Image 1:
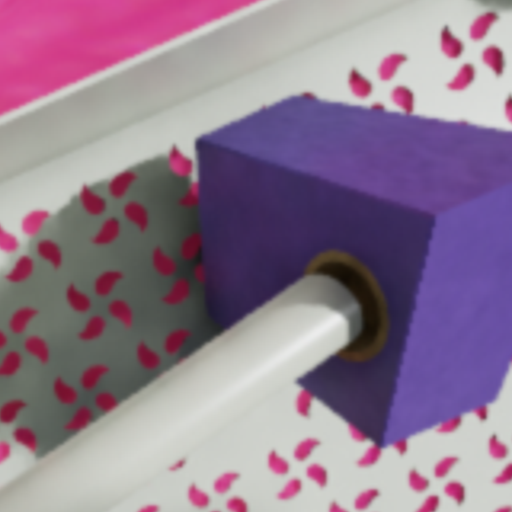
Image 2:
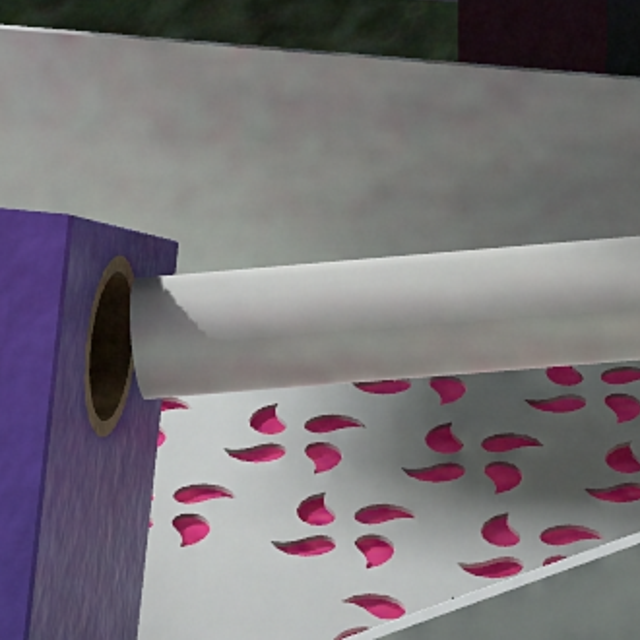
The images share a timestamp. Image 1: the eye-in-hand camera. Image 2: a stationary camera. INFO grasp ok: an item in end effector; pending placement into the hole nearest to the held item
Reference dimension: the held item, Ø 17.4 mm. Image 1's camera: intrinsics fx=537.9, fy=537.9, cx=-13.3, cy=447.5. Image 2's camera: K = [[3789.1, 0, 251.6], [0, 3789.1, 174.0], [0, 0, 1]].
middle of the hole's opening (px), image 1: (341, 307)
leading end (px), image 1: (326, 309)
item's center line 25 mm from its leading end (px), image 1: (236, 372)
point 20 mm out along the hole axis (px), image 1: (259, 342)
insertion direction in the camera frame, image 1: [0.92, -0.39, -0.03]
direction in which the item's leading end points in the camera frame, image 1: [0.82, -0.57, 0.04]
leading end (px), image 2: (140, 338)
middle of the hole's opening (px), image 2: (111, 346)
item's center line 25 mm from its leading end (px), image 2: (312, 324)
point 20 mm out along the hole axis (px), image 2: (244, 359)
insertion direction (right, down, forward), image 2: [-0.97, -0.09, 0.24]
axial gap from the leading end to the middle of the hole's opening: 5.0 mm
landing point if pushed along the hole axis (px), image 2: (107, 335)
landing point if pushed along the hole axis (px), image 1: (347, 300)
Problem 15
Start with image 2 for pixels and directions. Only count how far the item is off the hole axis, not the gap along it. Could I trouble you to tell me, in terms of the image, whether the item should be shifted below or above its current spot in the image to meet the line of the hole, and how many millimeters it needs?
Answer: Below, 1.5 mm
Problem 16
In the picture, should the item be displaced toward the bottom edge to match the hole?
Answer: Yes
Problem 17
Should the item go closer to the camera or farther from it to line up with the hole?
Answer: Farther
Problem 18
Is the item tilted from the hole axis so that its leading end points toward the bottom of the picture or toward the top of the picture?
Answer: down
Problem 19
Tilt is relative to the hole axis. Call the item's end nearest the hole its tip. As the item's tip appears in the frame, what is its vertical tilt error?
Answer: Tip tilted down
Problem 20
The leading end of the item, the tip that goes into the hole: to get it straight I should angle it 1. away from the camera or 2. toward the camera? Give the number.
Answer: 1
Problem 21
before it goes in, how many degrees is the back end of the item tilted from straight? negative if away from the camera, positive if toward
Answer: -6.2°
